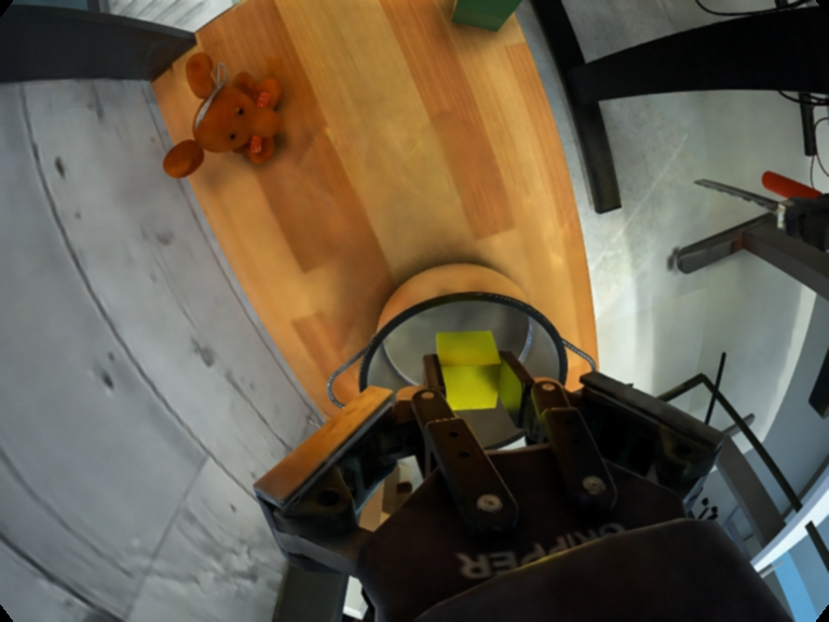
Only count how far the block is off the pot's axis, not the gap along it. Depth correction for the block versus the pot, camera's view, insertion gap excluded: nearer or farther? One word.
farther
